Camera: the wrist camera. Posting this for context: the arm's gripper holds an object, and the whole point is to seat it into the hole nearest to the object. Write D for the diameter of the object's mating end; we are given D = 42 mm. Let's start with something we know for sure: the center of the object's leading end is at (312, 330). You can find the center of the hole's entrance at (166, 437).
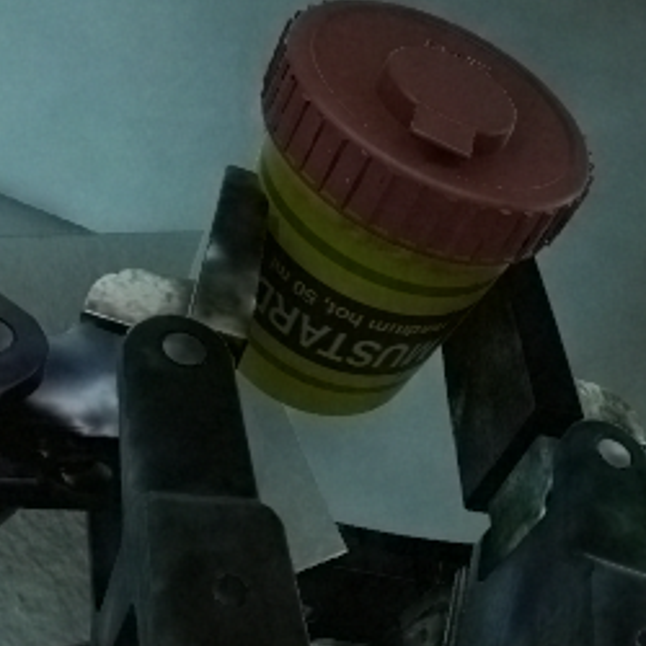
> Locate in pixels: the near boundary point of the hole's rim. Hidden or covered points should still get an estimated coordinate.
(83, 496)
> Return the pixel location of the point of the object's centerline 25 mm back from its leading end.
(366, 234)
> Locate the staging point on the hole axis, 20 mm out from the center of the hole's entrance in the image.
(216, 399)
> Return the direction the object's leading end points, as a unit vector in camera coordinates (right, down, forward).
[-0.35, 0.78, 0.52]
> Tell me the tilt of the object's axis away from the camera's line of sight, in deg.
45
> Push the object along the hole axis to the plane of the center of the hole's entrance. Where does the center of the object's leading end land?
(210, 407)
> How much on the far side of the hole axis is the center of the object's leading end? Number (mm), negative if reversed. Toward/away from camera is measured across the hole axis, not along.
13.5
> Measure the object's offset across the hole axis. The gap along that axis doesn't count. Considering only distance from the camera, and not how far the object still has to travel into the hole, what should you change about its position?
Move it closer to the camera
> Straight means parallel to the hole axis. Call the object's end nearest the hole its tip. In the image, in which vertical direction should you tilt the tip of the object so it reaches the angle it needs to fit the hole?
Up
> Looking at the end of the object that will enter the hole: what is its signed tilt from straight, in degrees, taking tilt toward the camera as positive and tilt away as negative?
-4°
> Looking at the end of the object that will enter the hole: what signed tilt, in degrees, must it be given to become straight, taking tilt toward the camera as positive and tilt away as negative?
4°
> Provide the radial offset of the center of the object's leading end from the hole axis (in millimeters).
13.6
